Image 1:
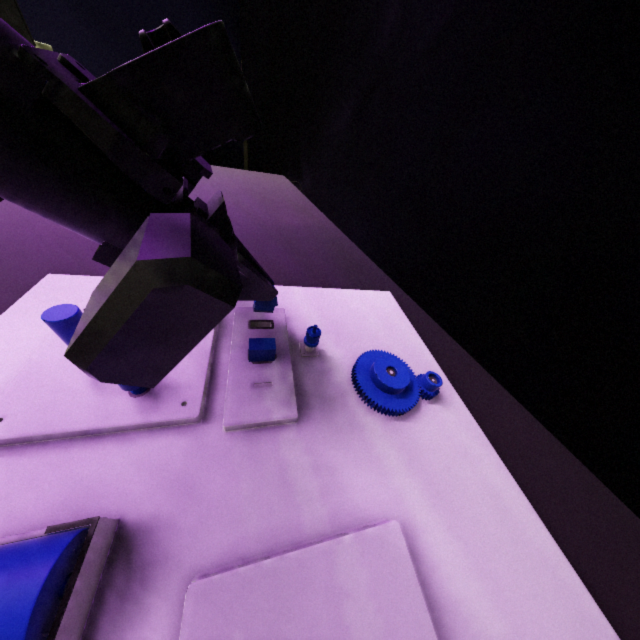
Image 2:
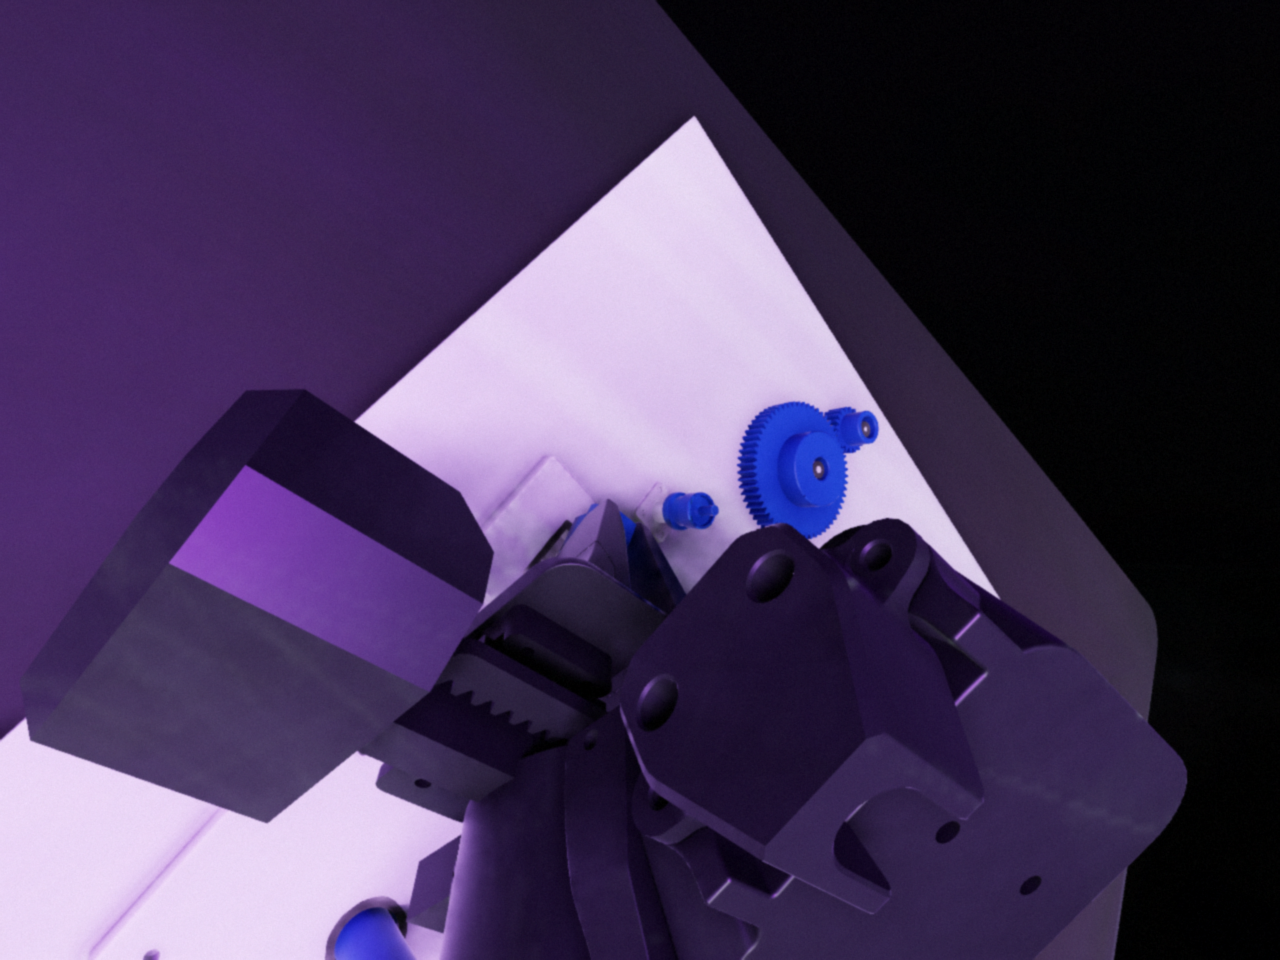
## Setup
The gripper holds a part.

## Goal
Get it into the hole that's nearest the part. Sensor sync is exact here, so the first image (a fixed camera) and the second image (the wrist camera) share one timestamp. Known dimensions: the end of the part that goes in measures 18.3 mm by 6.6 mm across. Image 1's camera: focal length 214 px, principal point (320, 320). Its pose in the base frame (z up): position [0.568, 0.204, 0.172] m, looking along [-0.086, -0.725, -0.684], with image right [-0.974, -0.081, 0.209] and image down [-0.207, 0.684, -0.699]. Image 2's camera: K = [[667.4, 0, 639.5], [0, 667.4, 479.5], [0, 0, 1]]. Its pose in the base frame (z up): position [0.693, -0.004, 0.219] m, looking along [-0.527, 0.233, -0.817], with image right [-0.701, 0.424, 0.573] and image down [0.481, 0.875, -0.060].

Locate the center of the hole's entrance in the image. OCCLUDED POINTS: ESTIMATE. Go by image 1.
(261, 324)

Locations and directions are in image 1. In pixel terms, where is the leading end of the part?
(262, 310)

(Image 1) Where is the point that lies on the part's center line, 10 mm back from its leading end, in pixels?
(265, 301)

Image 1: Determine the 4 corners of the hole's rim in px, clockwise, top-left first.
(250, 321), (271, 321), (271, 327), (250, 327)

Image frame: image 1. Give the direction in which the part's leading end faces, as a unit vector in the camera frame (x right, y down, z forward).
[-0.38, 0.73, 0.57]

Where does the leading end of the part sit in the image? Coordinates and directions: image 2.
(572, 545)

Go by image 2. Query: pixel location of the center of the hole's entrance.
(557, 556)

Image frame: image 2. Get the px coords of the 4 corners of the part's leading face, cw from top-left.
(575, 516), (590, 528), (568, 575), (553, 564)

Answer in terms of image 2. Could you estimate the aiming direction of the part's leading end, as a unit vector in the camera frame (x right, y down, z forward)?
[-0.63, 0.24, 0.74]

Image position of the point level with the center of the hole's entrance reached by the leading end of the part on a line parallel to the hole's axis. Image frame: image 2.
(551, 544)

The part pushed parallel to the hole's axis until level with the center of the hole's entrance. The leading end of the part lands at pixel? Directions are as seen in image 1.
(262, 321)

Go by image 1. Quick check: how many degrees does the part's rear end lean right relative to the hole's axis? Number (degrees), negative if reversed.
11

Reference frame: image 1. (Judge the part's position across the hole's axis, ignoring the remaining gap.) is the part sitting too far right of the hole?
yes

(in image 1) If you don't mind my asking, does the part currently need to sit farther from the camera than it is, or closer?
closer

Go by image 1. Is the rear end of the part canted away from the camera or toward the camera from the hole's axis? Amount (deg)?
Away, 4°

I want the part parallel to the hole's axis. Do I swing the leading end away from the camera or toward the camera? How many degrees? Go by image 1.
Away, 4°

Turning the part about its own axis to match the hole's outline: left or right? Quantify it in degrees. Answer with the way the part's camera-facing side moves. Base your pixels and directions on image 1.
Left, 9°
